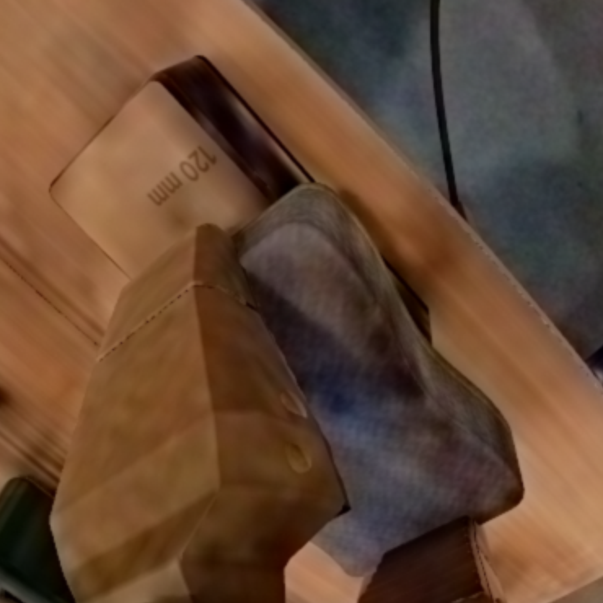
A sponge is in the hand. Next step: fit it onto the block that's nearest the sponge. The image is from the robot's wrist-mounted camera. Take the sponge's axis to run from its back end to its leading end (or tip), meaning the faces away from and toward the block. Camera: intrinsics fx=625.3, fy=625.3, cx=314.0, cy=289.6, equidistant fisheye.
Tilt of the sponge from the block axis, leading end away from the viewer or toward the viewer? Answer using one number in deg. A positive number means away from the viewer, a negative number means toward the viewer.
1

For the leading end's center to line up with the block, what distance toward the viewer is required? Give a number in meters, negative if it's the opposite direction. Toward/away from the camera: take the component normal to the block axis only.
0.0236

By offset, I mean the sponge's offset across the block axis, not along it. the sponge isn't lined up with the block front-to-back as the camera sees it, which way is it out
back, away from the camera

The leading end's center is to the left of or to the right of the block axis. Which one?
right

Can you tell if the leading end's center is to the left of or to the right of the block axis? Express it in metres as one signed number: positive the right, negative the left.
0.0360

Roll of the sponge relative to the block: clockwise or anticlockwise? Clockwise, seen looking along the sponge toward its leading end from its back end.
clockwise

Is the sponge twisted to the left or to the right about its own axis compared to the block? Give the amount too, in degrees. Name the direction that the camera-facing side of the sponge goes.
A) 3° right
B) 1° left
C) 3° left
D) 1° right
A

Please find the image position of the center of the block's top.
[240, 285]

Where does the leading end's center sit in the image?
[335, 378]

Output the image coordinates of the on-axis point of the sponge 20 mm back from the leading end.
[330, 417]

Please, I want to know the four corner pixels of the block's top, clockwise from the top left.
[159, 65], [439, 375], [307, 453], [42, 191]

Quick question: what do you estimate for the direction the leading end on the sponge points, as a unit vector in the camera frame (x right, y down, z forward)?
[0.09, -0.45, 0.89]

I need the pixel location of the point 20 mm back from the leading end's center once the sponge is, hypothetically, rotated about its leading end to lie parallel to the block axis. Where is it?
[330, 417]
